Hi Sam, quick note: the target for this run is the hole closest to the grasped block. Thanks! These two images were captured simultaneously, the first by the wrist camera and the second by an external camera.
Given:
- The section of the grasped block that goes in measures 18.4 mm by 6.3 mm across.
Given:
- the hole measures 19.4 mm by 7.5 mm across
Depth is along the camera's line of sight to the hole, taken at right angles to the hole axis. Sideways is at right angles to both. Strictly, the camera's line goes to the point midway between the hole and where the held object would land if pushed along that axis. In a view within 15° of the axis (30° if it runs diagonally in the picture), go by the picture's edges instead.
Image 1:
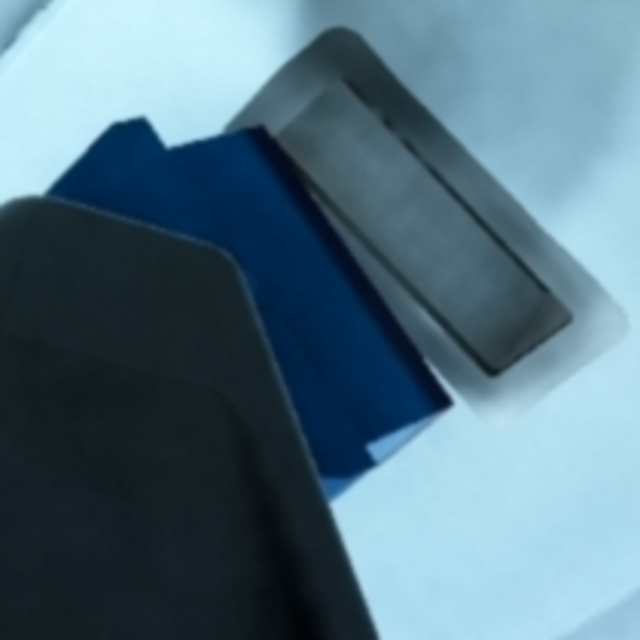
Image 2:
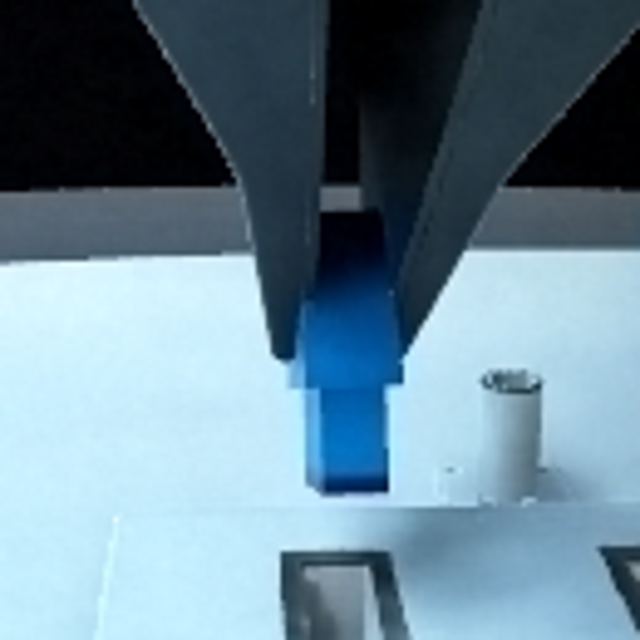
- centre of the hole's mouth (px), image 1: (418, 229)
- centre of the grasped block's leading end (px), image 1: (321, 292)
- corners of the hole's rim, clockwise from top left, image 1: (264, 143), (343, 71), (578, 318), (491, 382)
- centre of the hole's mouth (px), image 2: (341, 601)
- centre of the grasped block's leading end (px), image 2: (344, 488)
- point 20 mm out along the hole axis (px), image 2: (344, 411)
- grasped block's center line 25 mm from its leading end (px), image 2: (334, 233)
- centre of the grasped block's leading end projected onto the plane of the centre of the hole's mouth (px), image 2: (342, 592)
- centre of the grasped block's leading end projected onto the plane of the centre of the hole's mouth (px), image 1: (396, 201)

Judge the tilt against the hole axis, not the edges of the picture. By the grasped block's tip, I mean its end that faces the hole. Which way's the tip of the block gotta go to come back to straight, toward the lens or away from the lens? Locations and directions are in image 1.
Toward

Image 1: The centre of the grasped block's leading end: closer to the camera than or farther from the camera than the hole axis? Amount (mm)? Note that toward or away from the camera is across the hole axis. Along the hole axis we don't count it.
closer, 0.5 mm

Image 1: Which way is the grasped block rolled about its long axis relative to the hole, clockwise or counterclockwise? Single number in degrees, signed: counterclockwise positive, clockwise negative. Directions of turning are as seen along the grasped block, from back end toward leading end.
3

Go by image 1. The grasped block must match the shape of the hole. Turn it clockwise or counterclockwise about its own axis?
clockwise

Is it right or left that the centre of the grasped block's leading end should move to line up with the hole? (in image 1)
right

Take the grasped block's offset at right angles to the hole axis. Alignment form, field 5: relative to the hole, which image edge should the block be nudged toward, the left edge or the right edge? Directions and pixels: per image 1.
Right edge

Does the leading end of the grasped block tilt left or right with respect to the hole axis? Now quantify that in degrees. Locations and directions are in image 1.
right, 19 deg

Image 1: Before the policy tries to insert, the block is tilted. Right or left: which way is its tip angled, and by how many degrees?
Right, 19 degrees

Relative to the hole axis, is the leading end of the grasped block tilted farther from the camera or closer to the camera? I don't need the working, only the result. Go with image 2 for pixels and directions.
closer

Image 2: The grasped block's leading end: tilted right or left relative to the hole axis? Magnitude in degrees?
right, 2 deg
